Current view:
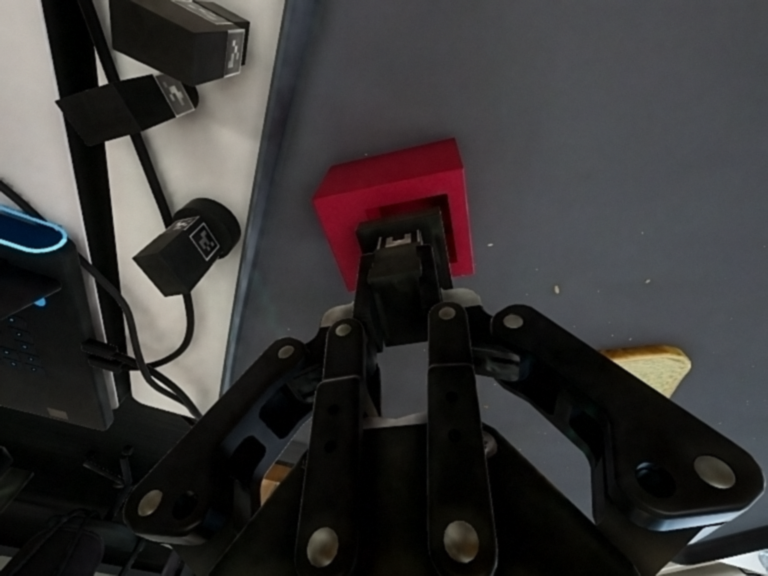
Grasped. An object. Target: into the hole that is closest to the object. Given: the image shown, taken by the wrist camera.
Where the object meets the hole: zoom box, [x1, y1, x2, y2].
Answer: [270, 160, 520, 410]
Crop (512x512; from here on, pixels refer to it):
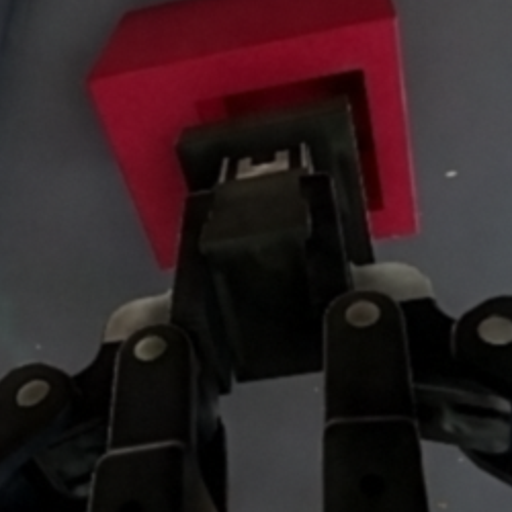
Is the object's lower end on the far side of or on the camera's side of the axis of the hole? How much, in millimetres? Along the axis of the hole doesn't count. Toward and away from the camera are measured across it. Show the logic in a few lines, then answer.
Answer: Leading end at (280, 185), hole at (293, 158)
Gap along the axis ≈ 7.4 mm
Pushed straight in, it lands at (280, 170)
Its miss has a component of 12.9 px away from the camera
Scale that way ≈ 3.22 px/mm
Offset = 12.9 / 3.22 = 4.0 mm
=> far side, 4.0 mm
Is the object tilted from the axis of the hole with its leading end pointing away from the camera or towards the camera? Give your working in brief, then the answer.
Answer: If it were straight, the object would be seen about 33° from end-on
It's seen about 23° from end-on
Its back end leans 33 - 23 = 10° towards the camera, so its leading end points away from the camera
=> away
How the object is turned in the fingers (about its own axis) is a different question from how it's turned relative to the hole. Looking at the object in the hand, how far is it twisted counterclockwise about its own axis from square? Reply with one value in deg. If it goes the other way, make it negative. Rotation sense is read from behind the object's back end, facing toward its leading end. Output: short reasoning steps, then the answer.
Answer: Across its leading end, its midline runs from (203, 199) to (360, 170)
Square in the fingers, that would run from (202, 198) to (360, 172)
So it's rolled about 1° counterclockwise
=> 1
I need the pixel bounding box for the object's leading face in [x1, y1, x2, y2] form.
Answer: [183, 92, 371, 265]
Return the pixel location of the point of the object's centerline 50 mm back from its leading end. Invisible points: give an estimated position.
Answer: (273, 283)
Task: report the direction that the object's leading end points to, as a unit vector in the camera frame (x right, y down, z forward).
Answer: [0.08, -0.49, 0.87]
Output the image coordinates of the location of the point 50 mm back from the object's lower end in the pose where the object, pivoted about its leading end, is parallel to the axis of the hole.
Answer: (273, 317)
